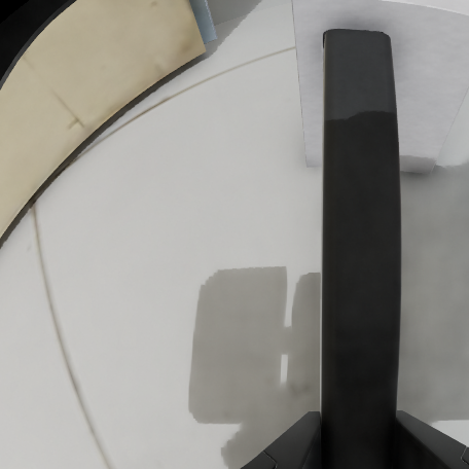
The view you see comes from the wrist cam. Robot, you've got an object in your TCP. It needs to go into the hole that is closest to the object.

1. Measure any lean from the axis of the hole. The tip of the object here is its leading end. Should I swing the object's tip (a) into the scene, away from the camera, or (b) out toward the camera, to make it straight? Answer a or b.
a

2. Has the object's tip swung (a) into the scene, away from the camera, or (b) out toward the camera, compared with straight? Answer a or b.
b

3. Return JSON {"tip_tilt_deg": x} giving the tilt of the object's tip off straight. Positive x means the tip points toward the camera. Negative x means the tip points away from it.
{"tip_tilt_deg": 15}

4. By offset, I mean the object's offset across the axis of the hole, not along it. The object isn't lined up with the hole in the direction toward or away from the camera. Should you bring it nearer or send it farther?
Farther

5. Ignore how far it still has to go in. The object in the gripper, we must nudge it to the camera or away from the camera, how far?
Away from the camera, 6 mm.

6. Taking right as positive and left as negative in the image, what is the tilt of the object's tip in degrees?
2°

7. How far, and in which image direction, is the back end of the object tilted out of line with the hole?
2° to the left

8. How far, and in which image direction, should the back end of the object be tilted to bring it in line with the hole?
2° to the right

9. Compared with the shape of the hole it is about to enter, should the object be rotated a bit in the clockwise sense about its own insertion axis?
No
